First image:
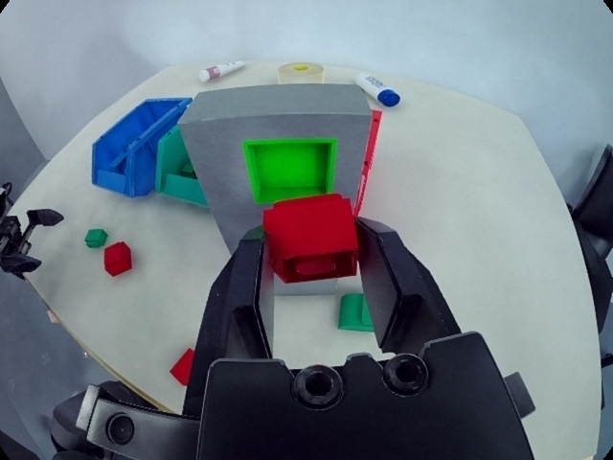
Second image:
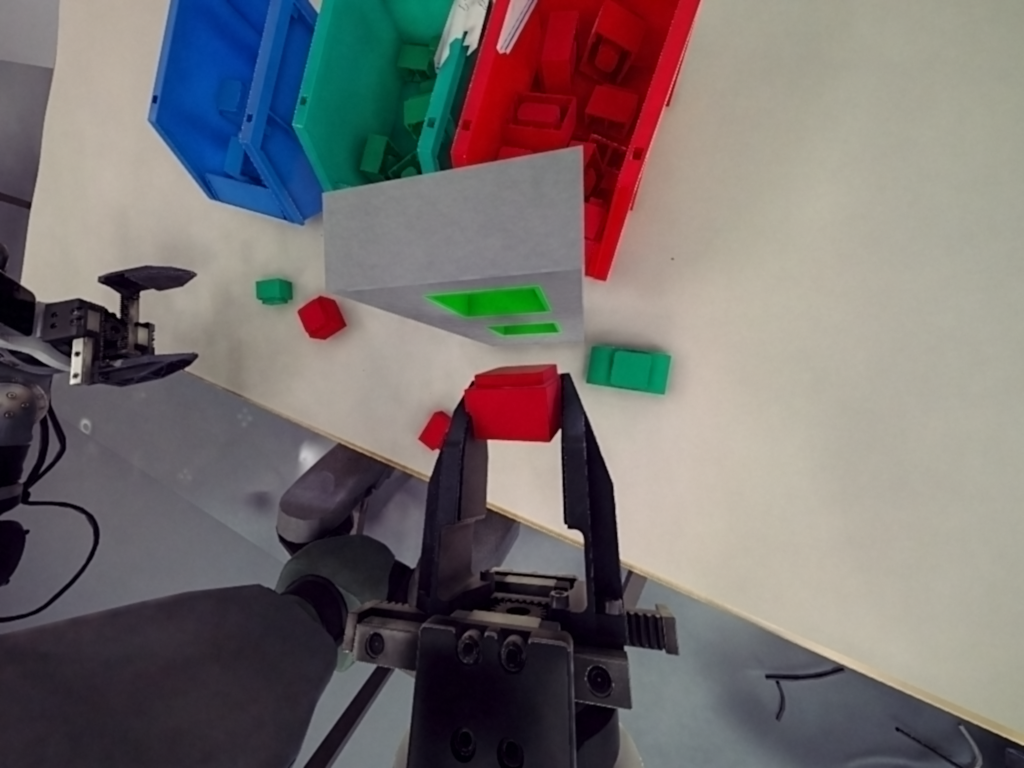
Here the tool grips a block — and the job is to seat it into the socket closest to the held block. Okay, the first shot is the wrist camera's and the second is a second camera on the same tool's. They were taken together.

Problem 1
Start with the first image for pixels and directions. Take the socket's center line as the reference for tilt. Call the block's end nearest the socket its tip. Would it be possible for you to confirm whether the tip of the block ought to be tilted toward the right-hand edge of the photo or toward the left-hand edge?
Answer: It ought to be tilted toward the right-hand edge.
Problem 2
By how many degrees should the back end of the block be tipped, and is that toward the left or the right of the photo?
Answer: 3°, toward the left.
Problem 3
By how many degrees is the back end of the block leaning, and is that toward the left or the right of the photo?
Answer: 3°, toward the right.
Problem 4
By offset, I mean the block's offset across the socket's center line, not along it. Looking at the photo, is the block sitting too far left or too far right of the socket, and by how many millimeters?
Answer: Too far right, 8.5 mm
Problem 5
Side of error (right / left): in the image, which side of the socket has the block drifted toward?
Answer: Right
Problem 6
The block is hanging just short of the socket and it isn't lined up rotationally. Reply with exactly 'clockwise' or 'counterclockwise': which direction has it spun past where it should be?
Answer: counterclockwise
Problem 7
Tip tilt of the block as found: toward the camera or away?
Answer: As found, the tip is tilted 9° toward the camera.
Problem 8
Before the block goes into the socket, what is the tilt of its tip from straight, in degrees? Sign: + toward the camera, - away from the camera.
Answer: +9°
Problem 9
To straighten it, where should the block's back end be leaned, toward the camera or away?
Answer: It should be leaned toward the camera.
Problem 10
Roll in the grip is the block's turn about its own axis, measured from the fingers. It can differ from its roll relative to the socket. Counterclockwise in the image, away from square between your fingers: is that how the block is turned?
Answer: Yes
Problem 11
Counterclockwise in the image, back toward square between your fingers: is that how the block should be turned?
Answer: No
